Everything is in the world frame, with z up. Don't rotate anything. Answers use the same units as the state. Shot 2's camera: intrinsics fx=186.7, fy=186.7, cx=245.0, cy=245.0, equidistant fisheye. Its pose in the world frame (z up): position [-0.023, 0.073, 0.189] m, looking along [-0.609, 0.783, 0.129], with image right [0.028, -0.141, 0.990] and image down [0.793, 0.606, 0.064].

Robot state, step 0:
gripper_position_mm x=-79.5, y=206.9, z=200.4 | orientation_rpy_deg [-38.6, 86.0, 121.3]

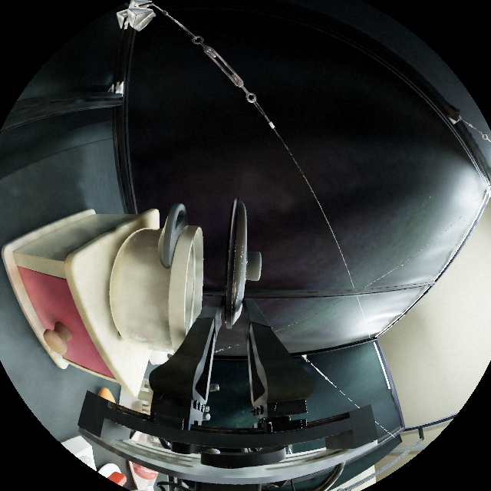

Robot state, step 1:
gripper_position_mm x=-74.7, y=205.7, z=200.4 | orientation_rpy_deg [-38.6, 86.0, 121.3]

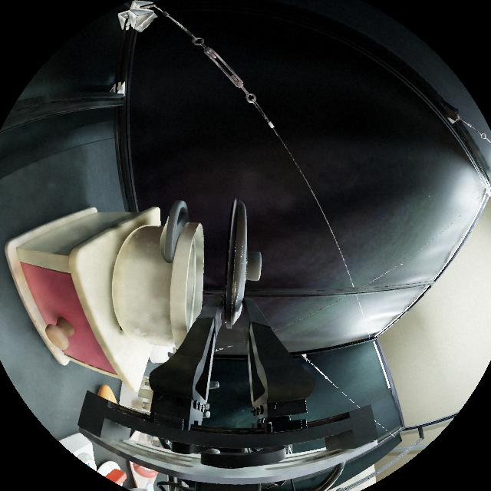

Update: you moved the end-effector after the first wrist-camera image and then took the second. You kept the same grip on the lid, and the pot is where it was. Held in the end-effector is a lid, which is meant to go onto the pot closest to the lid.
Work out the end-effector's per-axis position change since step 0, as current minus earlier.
x=4.8, y=-1.2, z=0.0
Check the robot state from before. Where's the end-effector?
x=-74.7, y=205.7, z=200.4
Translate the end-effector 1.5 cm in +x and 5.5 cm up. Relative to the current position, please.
x=15.0, y=0.0, z=55.0
